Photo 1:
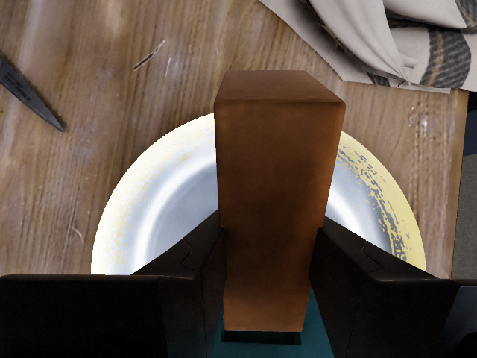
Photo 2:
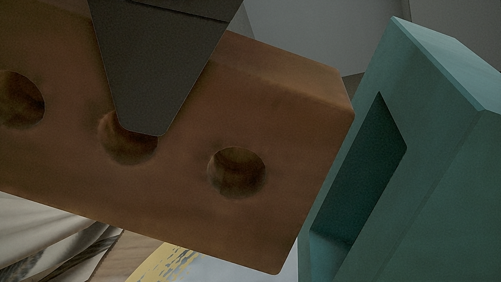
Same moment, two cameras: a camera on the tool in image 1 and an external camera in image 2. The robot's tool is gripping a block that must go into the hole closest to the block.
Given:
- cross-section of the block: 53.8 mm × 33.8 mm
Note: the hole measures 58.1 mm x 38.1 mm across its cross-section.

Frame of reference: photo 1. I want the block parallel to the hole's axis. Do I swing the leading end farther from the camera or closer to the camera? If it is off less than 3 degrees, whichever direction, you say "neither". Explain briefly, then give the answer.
If it were straight, the block would be seen about 40° from end-on
It's seen about 39° from end-on
Its back end leans 40 - 39 = 1° closer to the camera, so its leading end points farther from the camera
Answer: neither
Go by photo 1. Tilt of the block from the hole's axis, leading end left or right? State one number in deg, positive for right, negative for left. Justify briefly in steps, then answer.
Leading end at (260, 281)
50 mm back along its center line: (264, 202)
If it were straight, that would be at (265, 202)
The difference has a component of 0.6 px left
At about 2.35 px/mm, that's 0.6 / 2.35 = 0.3 mm
Its back end leans asin(0.3 / 50) = 0° that way
Answer: 0
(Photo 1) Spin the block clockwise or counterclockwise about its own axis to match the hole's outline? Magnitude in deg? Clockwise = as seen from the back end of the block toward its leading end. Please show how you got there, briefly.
Across its leading end, its midline runs from (227, 281) to (292, 282)
Matched to the hole, that would run from (227, 280) to (292, 282)
So it's rolled about 1° counterclockwise
Answer: 1 degree clockwise
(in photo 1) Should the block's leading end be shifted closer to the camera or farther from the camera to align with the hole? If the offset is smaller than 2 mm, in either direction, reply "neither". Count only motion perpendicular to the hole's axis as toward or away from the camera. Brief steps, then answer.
Photo 1: leading end at (260, 281), hole at (259, 290)
Photo 2: leading end at (310, 171), hole at (347, 198)
Let g be the gap along the axis, d the offset away from photo 1's camera, and s the offset to the right in photo 1
s ≈ 0.0 mm
In photo 1 it looks 4.3 mm out along the axis: 0.62 g + 0.79 d = 4.3
In photo 2 it looks 12.1 mm out along the axis: 0.95 g + 0.18 d + 0.25 s = 12.1
Solving: g = 13.8 mm, d = -5.3 mm
Answer: Farther
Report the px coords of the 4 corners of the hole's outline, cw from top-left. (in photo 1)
(229, 251), (287, 253), (302, 345), (220, 341)
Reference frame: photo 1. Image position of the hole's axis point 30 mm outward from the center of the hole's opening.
(261, 251)
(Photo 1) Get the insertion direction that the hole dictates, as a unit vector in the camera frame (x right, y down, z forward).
[0.00, 0.87, 0.50]
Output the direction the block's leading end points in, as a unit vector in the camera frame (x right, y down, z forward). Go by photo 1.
[0.00, 0.86, 0.50]
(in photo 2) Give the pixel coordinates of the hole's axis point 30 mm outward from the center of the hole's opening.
(252, 167)
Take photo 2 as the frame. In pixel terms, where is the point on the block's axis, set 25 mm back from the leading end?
(228, 144)
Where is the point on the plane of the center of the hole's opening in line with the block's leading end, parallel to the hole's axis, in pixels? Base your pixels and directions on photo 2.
(354, 185)
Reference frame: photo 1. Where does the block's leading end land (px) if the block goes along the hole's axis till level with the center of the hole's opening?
(259, 298)
